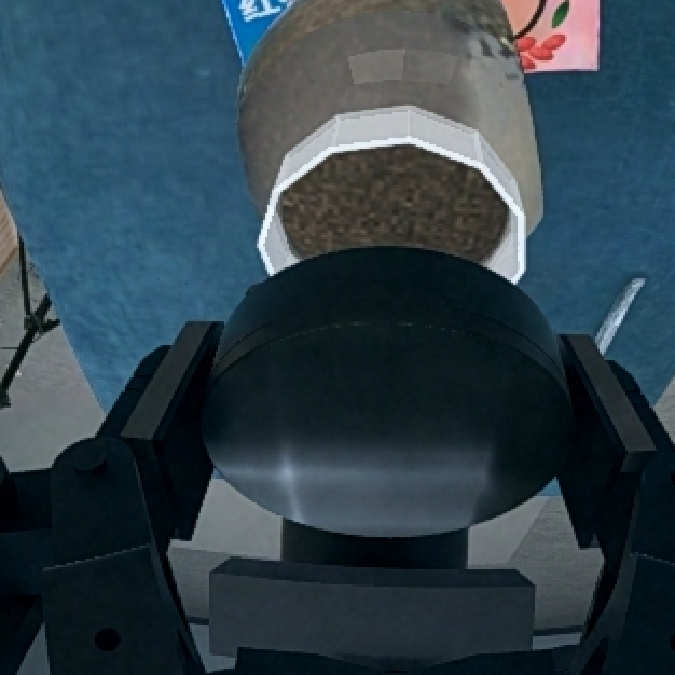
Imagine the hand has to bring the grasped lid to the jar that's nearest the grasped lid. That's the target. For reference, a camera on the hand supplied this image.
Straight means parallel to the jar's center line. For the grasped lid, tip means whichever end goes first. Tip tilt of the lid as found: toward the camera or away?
As found, the tip is tilted 3.9° away from the camera.
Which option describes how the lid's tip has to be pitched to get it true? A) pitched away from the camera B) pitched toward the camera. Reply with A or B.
B
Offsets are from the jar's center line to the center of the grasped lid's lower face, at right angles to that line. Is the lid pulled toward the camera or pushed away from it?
pushed
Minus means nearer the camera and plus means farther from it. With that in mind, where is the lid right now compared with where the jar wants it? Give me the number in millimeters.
+7.9 mm
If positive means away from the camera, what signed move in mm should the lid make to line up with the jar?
-7.9 mm
